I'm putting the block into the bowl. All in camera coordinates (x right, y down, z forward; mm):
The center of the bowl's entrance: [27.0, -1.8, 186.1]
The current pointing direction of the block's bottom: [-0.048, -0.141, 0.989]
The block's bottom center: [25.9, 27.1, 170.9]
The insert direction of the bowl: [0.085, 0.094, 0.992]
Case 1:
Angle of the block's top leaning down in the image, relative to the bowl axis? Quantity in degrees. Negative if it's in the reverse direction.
13
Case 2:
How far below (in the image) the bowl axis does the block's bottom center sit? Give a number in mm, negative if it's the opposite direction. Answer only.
30.3
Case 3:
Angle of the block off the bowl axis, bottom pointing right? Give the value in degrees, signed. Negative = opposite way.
-8
